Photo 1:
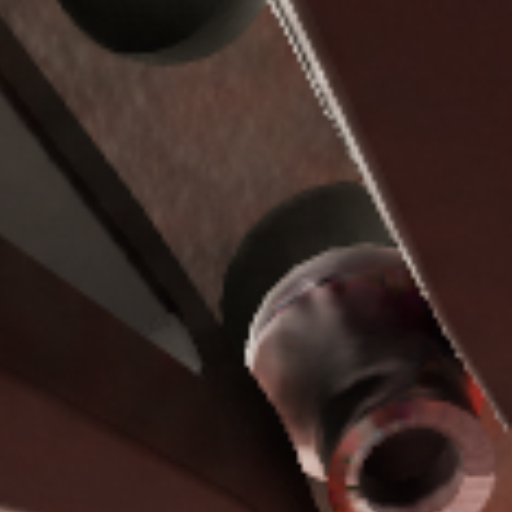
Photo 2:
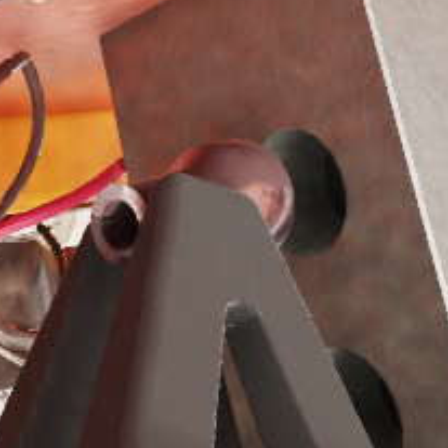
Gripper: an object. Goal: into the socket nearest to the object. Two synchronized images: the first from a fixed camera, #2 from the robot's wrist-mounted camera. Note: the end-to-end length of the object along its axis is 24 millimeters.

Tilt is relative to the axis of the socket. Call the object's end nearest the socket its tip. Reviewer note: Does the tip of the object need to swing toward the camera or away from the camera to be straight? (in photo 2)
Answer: The tip needs to swing 11° toward the camera.
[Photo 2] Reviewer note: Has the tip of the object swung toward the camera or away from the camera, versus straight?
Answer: The tip has swung 11° away from the camera.
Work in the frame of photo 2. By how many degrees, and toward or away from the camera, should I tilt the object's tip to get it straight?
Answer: 11 degrees, toward the camera.
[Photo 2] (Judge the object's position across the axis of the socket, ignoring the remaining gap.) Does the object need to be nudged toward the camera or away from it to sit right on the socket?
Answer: Away from it
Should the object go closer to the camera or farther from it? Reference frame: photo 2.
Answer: Farther
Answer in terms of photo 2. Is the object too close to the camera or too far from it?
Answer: Too close
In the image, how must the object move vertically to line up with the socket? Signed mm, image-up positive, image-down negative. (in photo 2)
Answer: -1 mm
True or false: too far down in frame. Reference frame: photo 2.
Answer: False
